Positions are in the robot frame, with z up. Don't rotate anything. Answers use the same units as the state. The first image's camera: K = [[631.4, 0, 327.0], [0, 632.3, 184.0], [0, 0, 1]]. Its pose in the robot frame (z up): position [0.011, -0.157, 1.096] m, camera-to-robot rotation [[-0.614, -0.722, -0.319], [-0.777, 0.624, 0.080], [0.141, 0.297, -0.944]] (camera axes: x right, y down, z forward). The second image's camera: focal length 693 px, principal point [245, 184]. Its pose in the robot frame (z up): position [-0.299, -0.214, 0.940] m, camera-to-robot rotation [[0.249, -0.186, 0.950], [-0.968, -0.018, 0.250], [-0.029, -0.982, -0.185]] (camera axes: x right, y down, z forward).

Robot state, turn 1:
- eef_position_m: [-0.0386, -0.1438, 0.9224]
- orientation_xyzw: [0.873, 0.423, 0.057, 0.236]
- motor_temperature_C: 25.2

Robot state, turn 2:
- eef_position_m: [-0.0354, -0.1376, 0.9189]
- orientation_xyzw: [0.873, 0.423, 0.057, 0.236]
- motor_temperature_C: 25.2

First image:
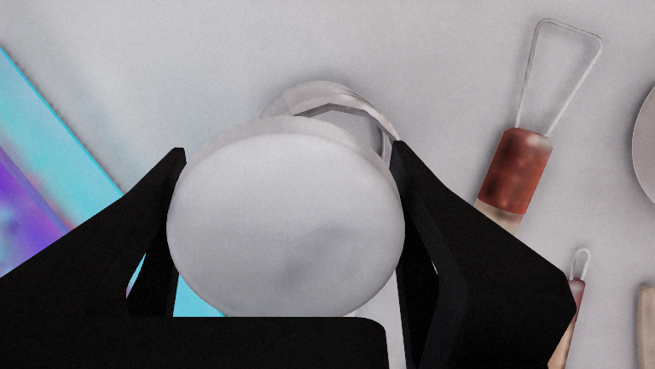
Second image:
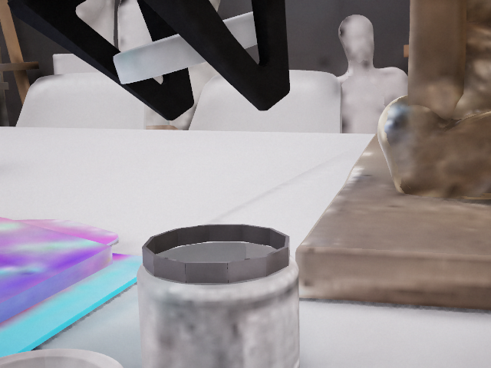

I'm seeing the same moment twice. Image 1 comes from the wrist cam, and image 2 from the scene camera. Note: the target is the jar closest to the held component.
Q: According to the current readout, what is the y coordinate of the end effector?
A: -0.1376
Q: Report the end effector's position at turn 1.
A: [-0.0386, -0.1438, 0.9224]
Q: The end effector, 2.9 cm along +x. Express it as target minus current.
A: [0.0290, 0.0000, 0.0000]
